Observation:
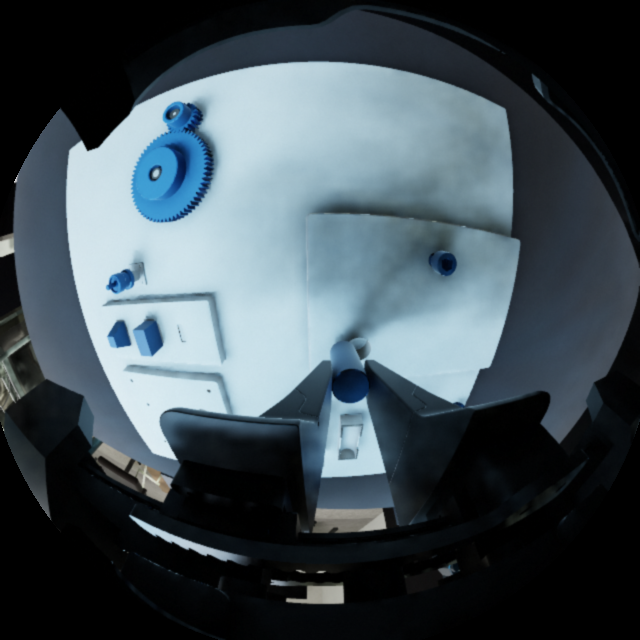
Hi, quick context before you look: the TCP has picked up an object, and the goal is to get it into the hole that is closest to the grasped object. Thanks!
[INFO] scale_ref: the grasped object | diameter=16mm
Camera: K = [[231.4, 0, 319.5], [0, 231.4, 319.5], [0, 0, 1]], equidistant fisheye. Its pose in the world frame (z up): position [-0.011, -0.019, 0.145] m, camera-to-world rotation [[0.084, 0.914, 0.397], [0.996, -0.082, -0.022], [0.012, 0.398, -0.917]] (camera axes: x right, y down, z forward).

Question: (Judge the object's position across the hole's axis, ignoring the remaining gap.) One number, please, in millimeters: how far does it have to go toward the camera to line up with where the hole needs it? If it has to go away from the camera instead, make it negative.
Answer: -2.9 mm
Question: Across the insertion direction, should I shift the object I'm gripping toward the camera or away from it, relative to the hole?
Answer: I should shift it away from the camera.
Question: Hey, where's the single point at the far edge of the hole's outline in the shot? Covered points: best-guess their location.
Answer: (360, 360)
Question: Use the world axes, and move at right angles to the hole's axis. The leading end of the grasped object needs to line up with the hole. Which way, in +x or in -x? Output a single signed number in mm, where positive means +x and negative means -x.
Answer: 1.1
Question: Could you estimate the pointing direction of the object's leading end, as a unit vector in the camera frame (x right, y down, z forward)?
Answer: [0.03, -0.15, 0.99]
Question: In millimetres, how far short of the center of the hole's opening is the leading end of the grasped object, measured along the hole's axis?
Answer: 4.4 mm
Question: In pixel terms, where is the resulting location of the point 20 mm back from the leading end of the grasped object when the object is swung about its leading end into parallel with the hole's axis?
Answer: (346, 372)
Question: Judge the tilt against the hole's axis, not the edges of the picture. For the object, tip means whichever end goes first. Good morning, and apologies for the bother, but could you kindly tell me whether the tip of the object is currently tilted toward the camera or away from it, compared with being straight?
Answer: Away
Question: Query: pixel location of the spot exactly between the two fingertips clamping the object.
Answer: (344, 370)
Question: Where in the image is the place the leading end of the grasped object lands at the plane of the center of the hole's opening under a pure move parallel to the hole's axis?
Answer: (342, 349)
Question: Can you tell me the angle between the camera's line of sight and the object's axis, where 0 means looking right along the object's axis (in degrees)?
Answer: 17
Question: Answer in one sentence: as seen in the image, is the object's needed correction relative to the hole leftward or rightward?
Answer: Its needed correction is rightward.
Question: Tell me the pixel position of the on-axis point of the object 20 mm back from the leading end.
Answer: (345, 364)
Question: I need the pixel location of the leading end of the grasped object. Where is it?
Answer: (342, 353)
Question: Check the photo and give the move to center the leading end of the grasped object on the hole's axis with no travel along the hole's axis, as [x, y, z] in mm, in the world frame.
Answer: [1.1, 10.1, 0.0]
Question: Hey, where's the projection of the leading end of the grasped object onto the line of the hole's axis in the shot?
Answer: (359, 353)
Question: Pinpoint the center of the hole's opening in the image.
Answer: (358, 349)
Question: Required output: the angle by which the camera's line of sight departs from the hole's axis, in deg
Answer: 32
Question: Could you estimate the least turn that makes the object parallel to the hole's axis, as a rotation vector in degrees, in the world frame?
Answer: [-1, 15, 0]
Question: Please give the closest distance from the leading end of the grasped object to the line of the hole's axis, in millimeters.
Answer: 10.2
